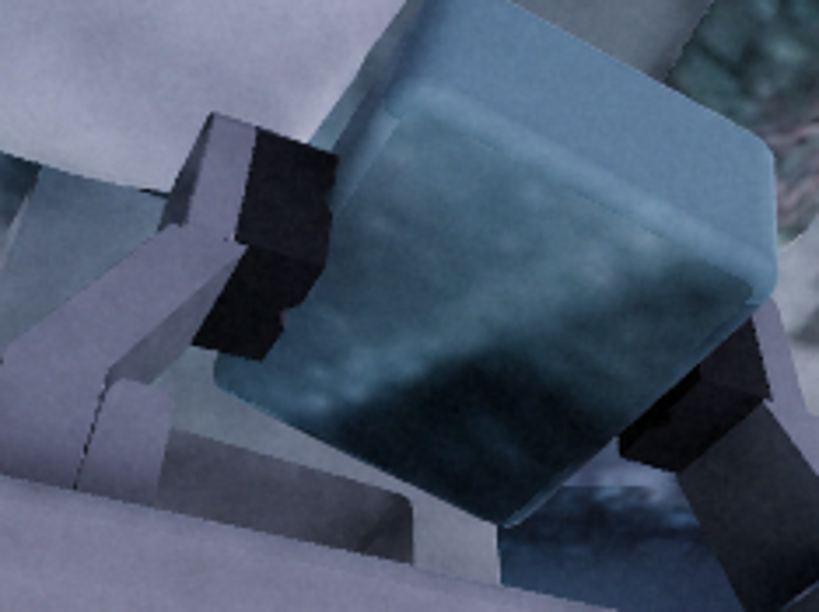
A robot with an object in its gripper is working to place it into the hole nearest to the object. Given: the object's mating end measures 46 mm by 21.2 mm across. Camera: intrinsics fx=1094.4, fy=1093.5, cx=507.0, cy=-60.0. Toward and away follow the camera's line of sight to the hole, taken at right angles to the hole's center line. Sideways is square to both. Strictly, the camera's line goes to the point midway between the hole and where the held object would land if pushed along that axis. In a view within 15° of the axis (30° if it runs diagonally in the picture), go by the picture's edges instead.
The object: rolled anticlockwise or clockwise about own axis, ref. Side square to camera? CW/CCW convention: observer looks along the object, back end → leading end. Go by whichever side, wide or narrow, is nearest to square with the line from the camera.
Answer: Anticlockwise
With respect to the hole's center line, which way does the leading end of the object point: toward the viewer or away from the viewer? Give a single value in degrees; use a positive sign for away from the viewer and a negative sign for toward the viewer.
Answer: 11
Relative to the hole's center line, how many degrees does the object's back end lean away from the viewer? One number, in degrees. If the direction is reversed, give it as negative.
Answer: -11
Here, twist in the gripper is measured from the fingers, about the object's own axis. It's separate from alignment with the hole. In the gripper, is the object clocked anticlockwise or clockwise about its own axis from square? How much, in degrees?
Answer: Clockwise, 13°
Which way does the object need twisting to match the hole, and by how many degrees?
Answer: Counterclockwise, 13°
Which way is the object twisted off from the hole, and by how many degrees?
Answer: Clockwise, 13°
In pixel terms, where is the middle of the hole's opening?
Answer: x=275, y=528
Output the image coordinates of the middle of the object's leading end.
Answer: x=379, y=396
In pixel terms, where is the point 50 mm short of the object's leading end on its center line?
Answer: x=552, y=180
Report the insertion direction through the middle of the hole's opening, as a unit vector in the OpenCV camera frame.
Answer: [-0.53, 0.76, 0.37]
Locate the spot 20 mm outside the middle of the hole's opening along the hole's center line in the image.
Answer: x=339, y=448
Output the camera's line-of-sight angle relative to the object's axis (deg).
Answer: 36°
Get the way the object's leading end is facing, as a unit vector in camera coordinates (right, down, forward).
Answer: [-0.45, 0.71, 0.54]
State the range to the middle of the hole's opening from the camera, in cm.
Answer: 18.8 cm
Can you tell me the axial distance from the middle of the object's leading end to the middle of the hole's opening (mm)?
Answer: 32.4 mm
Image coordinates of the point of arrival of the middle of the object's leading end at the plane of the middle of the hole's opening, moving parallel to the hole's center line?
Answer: x=273, y=529
